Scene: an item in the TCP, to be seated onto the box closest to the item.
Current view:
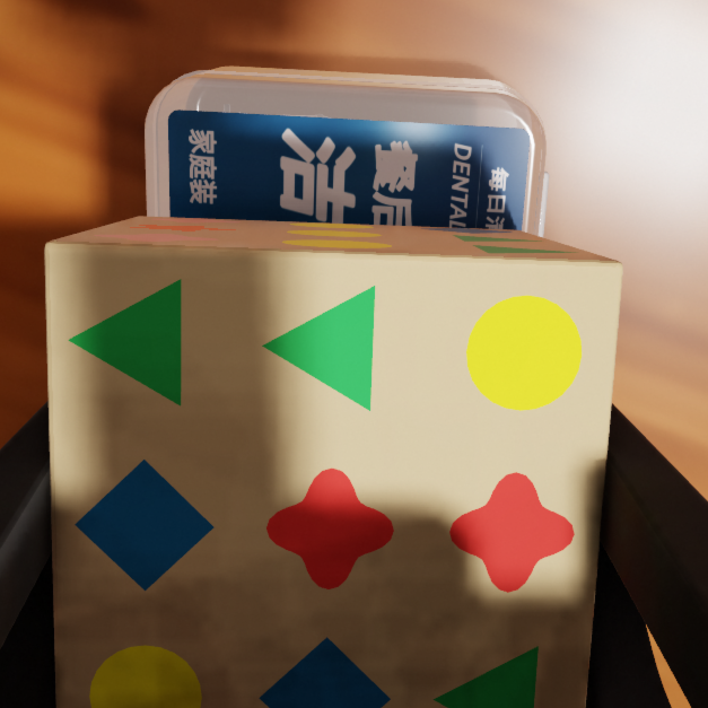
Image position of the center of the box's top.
x=334, y=384
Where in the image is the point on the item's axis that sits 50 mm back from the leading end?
x=329, y=514
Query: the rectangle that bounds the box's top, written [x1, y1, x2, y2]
[139, 76, 551, 644]
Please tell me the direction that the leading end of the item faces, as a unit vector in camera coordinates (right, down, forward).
[-0.06, -0.22, 0.97]
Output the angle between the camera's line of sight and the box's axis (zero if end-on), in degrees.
20°
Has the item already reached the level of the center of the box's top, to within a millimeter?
no
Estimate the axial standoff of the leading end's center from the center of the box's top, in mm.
9.5 mm
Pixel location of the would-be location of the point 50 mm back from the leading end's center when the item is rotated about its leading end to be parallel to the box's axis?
x=277, y=575
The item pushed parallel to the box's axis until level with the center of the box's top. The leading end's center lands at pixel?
x=331, y=390
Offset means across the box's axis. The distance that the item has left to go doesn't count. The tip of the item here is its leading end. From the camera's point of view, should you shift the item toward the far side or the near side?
The near side
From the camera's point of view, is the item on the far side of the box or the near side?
The far side
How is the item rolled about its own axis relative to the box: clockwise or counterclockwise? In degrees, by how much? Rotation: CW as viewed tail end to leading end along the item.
0°
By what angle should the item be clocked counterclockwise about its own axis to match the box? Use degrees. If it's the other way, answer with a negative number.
0
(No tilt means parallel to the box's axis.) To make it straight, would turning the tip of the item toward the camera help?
Yes
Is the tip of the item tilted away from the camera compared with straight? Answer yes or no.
yes
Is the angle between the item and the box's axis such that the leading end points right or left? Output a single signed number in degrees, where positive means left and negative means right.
4
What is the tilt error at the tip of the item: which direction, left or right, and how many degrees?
Left, 4°
